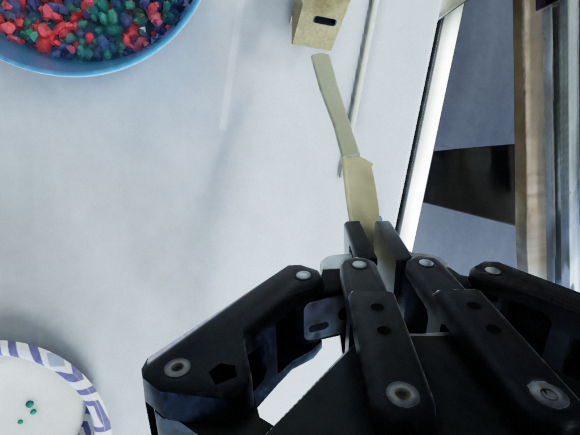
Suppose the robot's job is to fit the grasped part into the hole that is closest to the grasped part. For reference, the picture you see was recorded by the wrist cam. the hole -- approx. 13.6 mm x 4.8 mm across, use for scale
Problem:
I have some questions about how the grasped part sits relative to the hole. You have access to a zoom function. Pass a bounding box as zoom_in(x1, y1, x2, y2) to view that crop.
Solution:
zoom_in(250, 10, 390, 150)
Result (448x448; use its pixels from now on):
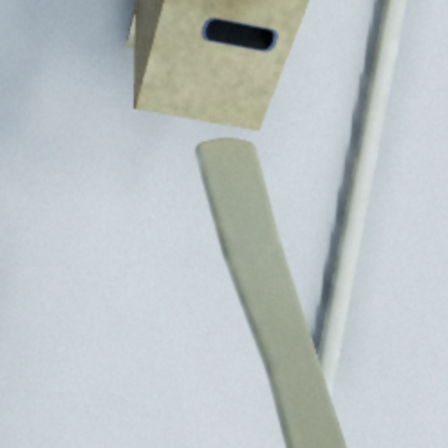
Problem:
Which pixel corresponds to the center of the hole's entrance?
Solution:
(239, 34)
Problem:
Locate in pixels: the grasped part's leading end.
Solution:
(223, 142)
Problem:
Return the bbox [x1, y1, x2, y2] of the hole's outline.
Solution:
[205, 19, 273, 49]
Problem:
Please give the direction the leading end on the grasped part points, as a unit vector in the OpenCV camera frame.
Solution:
[-0.10, -0.84, 0.53]
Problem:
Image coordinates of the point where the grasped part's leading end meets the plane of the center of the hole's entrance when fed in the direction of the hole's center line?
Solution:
(220, 46)
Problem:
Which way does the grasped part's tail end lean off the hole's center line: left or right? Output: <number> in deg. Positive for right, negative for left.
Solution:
7
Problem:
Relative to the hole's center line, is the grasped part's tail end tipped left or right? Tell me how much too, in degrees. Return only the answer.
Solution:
right, 7°
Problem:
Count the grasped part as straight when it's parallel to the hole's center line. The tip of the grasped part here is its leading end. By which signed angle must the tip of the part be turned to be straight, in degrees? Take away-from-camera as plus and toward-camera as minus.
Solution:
-7°
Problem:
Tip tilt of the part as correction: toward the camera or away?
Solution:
As correction, the tip should be tilted 7° toward the camera.
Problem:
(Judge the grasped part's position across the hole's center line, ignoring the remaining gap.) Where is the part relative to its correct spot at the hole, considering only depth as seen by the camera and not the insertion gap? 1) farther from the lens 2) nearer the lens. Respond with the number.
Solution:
1
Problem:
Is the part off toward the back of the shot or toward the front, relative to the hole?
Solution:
Toward the back
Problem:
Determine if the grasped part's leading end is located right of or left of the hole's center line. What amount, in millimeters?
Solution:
left, 4 mm
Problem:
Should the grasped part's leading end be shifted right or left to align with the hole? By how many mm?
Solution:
right, 4 mm
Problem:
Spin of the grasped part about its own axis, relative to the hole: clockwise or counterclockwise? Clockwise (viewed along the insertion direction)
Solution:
counterclockwise
